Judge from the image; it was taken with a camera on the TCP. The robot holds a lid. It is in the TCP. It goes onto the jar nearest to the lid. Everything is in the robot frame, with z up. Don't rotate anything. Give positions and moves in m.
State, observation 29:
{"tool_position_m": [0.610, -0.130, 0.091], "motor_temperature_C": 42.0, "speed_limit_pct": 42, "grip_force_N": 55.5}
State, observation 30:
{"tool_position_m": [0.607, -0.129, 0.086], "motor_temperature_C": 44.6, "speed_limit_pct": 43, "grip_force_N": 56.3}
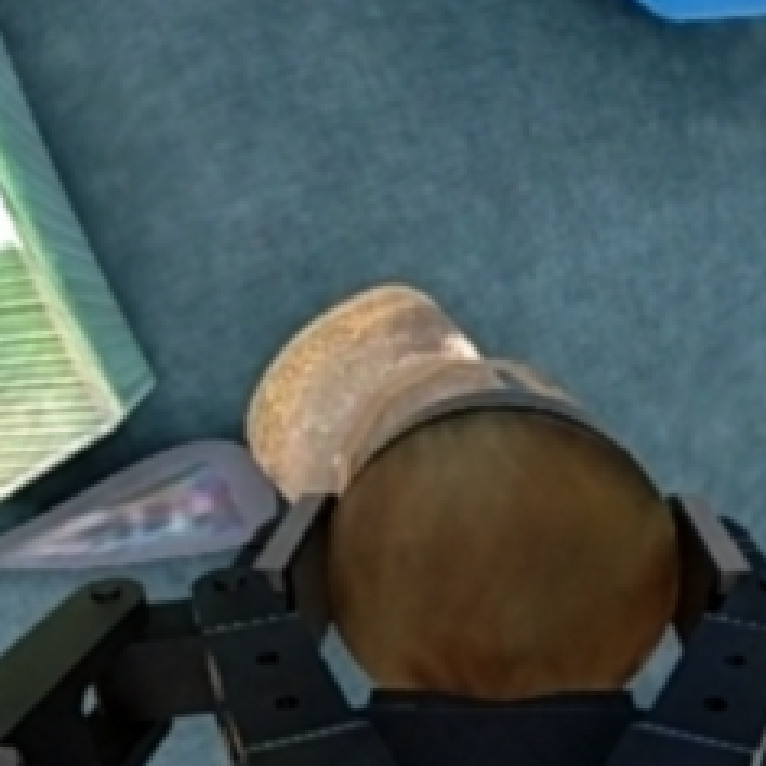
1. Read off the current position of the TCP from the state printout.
[0.607, -0.129, 0.086]
